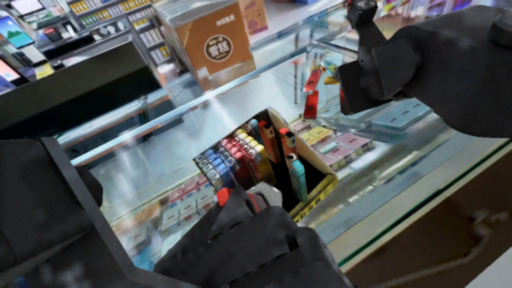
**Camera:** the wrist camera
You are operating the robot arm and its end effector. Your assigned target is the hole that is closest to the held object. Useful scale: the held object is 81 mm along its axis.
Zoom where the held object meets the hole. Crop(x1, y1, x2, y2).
crop(220, 150, 320, 250)
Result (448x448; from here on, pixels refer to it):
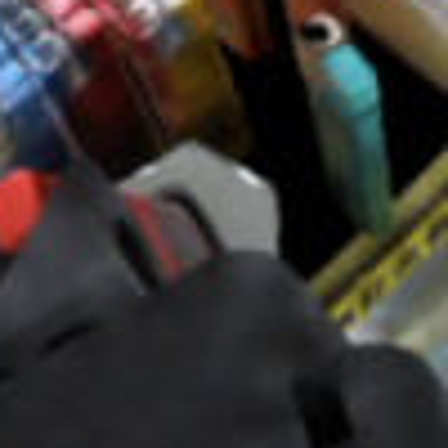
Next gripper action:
Tilt the held object's tail end 17° right and 10° down in the image, pivoting on its leading end. Then guide it straight in.
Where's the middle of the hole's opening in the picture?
(189, 248)
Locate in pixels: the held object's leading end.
(188, 253)
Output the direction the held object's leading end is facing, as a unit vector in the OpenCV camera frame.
[0.35, 0.30, 0.89]
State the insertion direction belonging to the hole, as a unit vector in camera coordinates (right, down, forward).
[0.07, 0.14, 0.99]
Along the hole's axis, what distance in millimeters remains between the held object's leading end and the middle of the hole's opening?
Hard to tell when looking along the axis: about 0 to 9 mm. A side view would settle it.
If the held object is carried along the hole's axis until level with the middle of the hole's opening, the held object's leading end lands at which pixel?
(189, 249)
